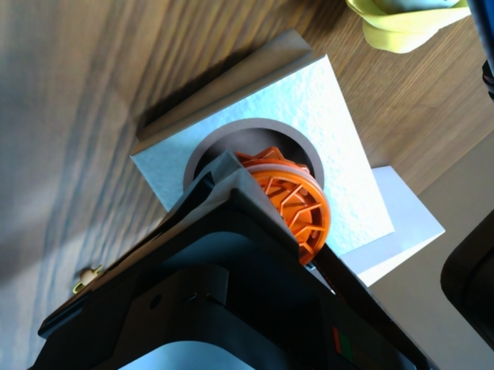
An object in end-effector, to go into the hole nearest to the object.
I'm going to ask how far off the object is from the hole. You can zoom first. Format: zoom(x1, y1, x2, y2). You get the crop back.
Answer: zoom(130, 120, 360, 350)
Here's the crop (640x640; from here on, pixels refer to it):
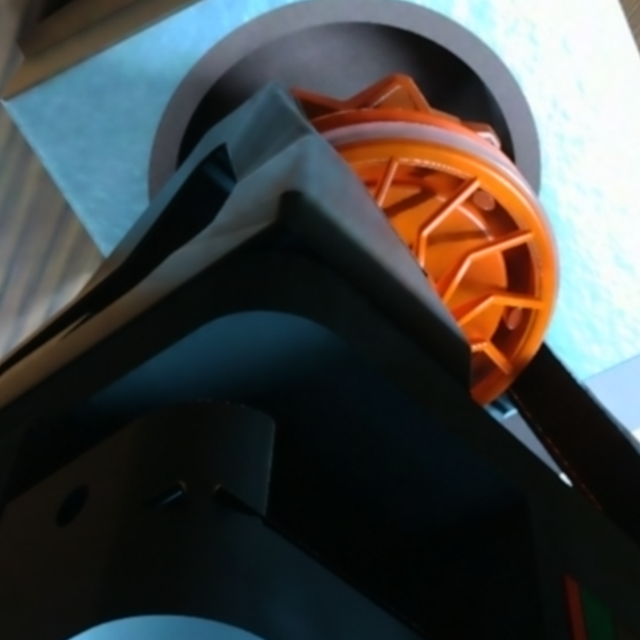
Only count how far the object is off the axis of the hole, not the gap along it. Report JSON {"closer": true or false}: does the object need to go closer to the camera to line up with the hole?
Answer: {"closer": true}
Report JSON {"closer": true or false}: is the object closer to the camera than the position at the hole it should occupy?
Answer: {"closer": false}
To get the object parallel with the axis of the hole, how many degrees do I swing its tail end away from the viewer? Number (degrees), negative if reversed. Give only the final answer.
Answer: -4
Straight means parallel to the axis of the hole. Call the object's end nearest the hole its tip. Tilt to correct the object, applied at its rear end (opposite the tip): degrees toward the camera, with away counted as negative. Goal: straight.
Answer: 4°
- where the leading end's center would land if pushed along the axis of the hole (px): [352, 203]
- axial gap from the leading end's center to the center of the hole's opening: 7.2 mm
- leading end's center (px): [356, 222]
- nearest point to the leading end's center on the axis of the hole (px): [351, 207]
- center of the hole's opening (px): [347, 188]
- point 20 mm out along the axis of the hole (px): [360, 243]
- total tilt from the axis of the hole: 4°
